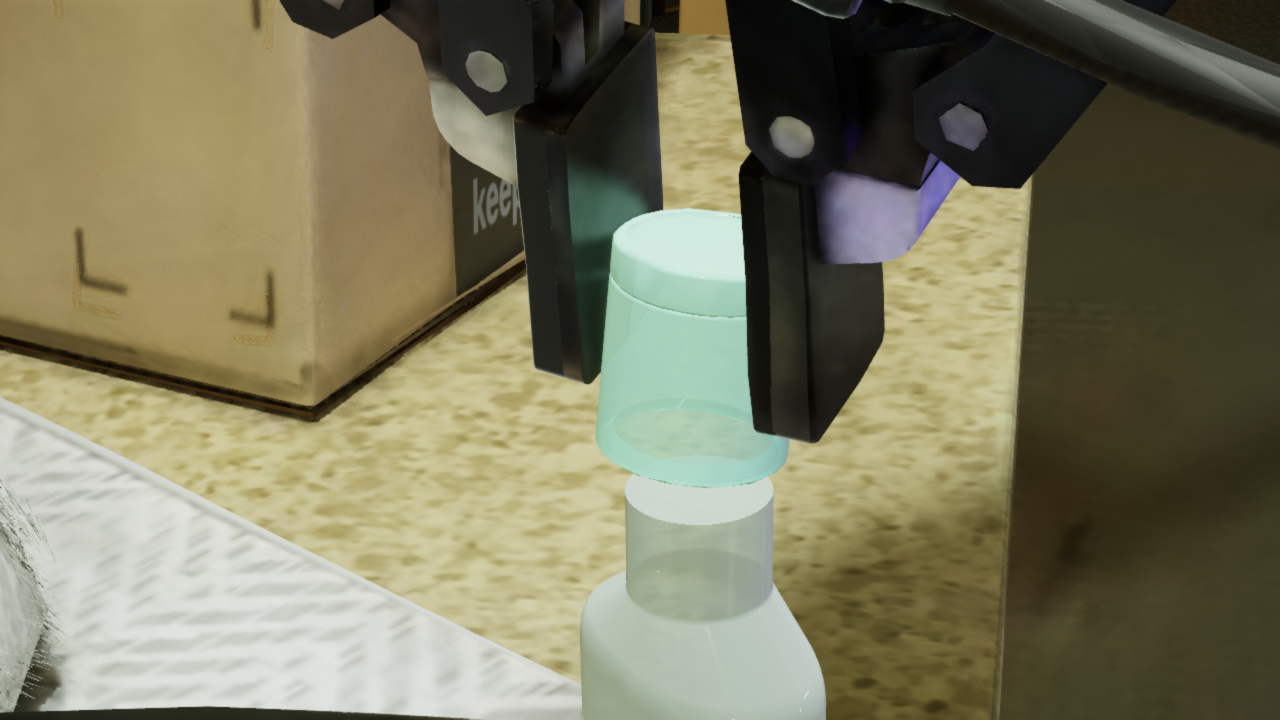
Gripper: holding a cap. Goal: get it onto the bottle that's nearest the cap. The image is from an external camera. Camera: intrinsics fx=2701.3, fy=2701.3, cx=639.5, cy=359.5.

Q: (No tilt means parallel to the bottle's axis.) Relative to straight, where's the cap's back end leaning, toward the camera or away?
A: It's leaning away from the camera.
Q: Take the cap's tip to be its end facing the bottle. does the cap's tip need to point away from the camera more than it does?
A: yes
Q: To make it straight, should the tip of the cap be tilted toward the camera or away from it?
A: The tip should be tilted 3° away from the camera.
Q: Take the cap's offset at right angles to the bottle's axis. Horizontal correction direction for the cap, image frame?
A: right
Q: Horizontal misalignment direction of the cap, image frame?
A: left
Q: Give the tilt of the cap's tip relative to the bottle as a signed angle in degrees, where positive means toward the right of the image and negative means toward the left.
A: -6°
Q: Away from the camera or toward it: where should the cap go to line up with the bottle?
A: Away from it
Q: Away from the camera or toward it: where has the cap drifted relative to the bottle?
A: Toward it
